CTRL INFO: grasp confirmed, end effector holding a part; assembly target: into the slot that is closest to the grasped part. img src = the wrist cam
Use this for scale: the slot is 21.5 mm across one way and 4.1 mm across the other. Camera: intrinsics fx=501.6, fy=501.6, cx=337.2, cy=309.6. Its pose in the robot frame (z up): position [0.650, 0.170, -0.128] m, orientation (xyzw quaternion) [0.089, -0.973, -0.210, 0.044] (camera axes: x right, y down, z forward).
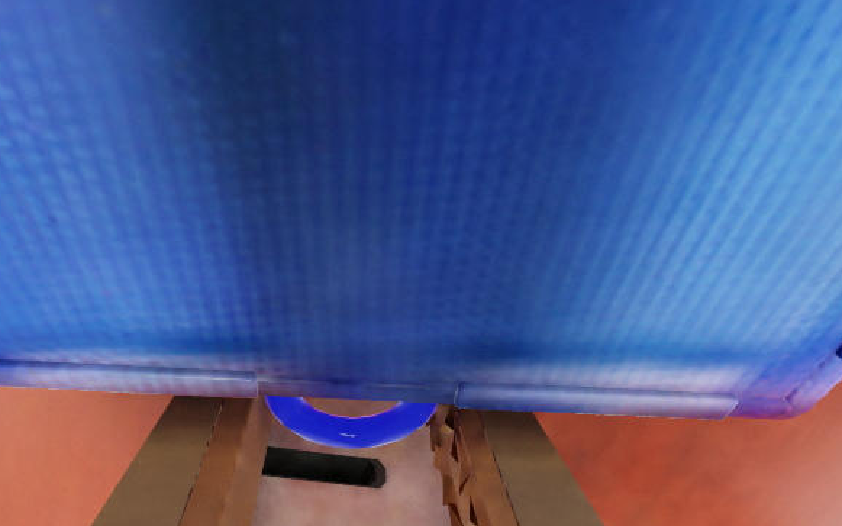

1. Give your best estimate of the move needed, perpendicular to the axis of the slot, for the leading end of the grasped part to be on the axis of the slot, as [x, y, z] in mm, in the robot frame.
[4.6, -0.3, -0.9]
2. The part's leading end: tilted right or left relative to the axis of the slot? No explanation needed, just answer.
right
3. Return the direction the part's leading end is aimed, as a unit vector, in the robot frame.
[-0.16, 0.94, -0.29]
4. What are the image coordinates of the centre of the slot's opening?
[303, 465]
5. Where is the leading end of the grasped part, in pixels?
[347, 441]
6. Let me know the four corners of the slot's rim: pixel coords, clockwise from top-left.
[231, 443], [375, 460], [376, 486], [226, 469]
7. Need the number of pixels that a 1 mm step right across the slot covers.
6.9
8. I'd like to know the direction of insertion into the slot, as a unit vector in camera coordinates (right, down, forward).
[-0.20, 0.72, 0.66]
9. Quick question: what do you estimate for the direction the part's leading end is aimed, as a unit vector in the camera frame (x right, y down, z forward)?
[-0.04, 0.75, 0.66]
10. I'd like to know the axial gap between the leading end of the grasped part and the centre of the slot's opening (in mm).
9
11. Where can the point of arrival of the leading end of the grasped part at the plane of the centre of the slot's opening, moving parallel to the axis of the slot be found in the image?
[335, 474]
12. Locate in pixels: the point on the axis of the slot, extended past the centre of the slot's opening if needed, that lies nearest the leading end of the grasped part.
[313, 431]
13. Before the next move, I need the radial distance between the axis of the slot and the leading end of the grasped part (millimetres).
5
